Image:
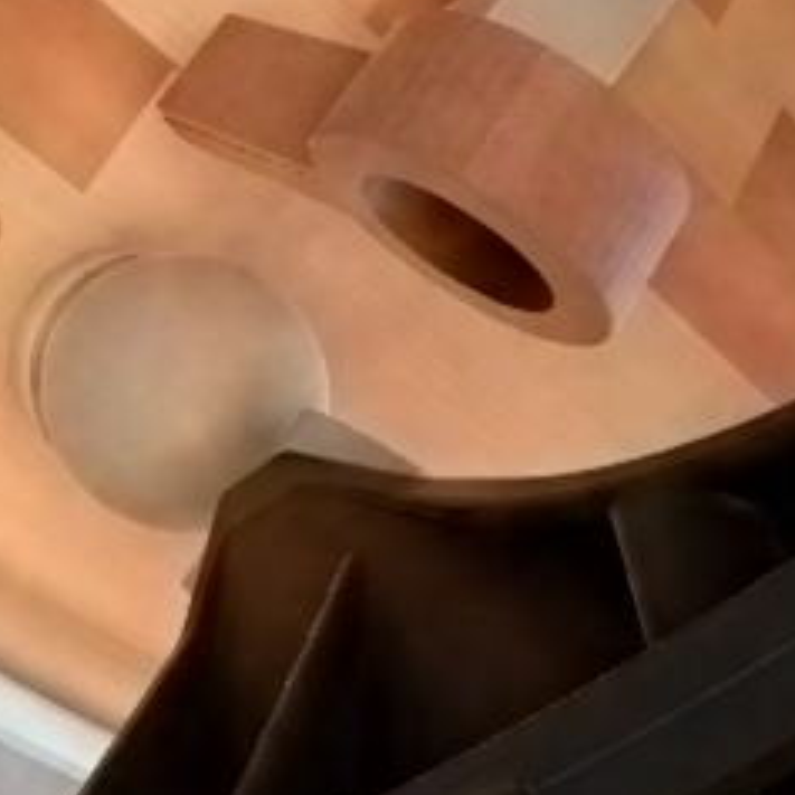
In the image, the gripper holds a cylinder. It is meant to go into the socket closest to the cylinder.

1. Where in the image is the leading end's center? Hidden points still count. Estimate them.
(394, 469)
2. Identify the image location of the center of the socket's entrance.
(456, 246)
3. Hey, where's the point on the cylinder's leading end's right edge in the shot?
(486, 528)
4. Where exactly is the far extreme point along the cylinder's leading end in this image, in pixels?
(384, 478)
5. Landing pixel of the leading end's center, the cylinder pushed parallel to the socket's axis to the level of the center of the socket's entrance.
(524, 272)
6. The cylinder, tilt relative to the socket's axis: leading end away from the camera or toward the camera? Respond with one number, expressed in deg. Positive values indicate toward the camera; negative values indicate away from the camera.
-1
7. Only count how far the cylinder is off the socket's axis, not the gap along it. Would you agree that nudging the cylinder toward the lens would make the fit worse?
Yes
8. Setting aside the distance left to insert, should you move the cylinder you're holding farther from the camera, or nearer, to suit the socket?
Farther
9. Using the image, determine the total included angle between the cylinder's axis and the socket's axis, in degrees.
1 degree
